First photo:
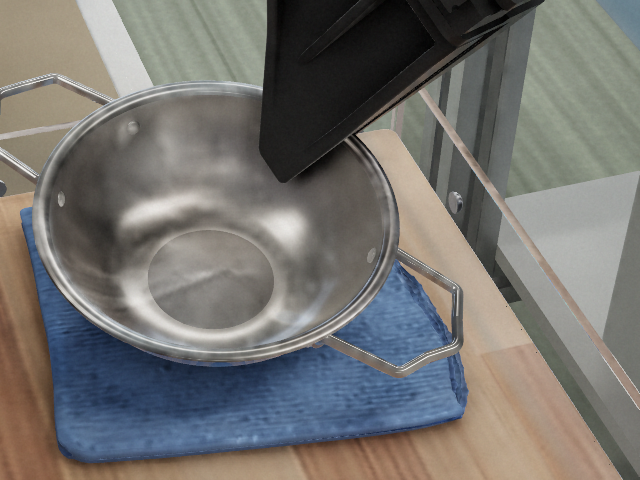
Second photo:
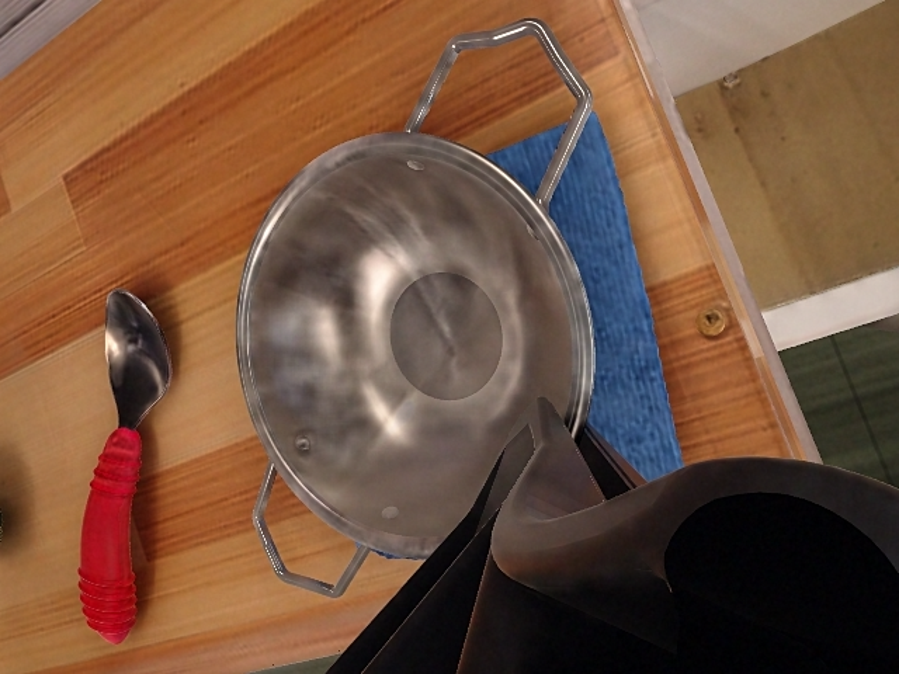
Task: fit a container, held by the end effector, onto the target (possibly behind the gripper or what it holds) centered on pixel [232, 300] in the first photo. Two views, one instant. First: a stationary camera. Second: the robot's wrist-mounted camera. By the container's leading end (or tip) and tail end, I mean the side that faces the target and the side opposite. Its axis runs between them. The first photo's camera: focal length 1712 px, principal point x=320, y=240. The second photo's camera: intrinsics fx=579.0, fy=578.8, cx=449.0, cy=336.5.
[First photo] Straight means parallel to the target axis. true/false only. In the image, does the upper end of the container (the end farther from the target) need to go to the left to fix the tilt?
true
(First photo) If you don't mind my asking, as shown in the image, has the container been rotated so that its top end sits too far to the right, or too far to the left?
Its top end sits 2° too far to the right.
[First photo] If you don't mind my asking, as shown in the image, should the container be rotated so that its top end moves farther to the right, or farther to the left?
Its top end should move 2° farther to the left.
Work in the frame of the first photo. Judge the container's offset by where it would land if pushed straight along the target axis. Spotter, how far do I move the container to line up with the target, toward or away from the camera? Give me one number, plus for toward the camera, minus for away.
-3 mm
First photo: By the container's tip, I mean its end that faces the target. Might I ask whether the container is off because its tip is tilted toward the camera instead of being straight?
No
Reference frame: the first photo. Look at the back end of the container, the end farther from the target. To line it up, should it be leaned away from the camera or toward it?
Away
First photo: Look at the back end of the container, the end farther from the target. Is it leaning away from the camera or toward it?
Toward it
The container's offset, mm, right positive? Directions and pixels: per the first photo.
-6 mm
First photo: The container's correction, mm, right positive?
6 mm
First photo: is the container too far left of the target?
yes
